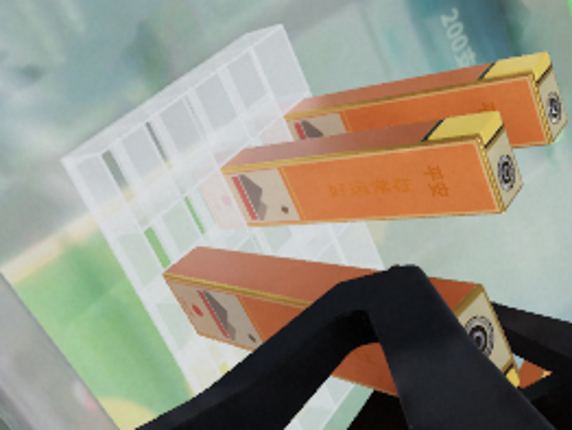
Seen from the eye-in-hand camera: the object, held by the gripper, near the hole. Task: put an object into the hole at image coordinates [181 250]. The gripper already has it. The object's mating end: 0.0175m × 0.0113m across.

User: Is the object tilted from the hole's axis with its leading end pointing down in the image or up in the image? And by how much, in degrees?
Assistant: up, 5 degrees

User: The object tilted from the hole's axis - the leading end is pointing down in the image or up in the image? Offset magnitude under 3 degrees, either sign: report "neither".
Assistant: up

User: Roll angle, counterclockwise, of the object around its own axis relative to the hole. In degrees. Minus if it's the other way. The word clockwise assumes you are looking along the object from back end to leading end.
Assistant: +1

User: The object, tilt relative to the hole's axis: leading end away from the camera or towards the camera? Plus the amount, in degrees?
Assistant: away, 12 degrees

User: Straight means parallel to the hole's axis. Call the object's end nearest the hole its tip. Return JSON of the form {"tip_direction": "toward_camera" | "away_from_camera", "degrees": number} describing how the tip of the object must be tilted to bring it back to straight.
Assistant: {"tip_direction": "toward_camera", "degrees": 12}

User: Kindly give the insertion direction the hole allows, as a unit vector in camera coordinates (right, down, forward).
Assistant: [-0.75, 0.03, 0.66]

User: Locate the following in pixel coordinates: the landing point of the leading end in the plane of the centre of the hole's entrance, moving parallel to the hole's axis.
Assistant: (180, 289)
